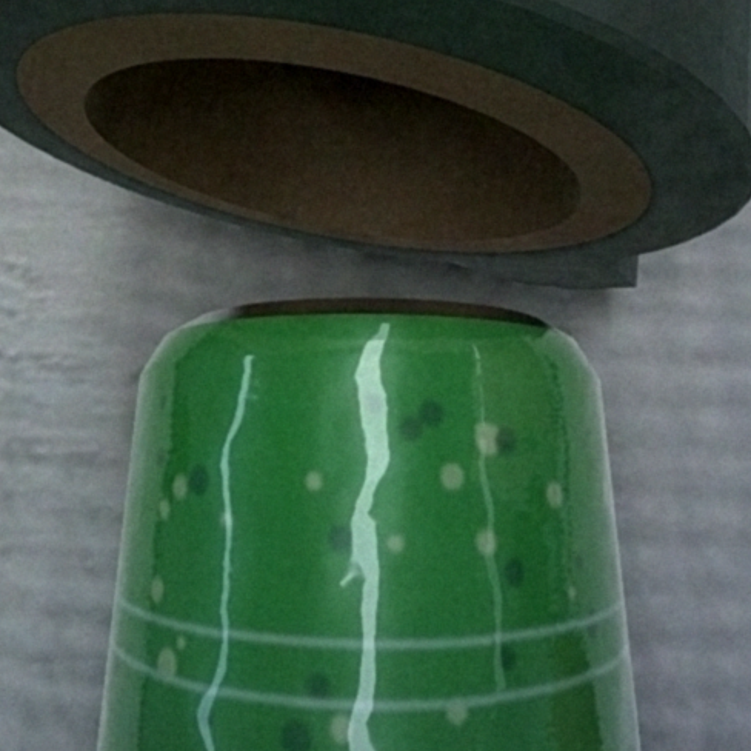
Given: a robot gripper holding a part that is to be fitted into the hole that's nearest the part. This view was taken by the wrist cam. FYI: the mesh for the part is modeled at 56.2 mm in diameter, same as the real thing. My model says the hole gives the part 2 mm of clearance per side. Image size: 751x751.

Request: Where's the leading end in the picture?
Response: (368, 331)
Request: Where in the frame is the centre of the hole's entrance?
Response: (331, 176)
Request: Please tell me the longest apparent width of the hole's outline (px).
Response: 507
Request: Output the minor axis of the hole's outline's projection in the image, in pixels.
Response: 155
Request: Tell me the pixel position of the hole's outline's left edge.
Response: (97, 133)
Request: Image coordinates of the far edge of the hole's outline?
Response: (330, 228)
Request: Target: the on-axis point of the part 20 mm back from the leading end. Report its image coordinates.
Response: (367, 497)
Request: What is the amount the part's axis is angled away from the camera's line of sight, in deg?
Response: 81.6
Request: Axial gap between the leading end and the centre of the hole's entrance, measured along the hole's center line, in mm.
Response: 17.4 mm
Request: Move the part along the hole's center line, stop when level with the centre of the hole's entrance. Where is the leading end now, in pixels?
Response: (389, 205)
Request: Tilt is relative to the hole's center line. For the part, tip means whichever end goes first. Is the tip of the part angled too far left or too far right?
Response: Too far left
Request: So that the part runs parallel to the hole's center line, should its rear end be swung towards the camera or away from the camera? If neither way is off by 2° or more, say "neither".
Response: Away
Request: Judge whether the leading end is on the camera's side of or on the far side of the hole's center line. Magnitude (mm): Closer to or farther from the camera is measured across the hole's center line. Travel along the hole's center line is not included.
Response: 8.7 mm to the far side
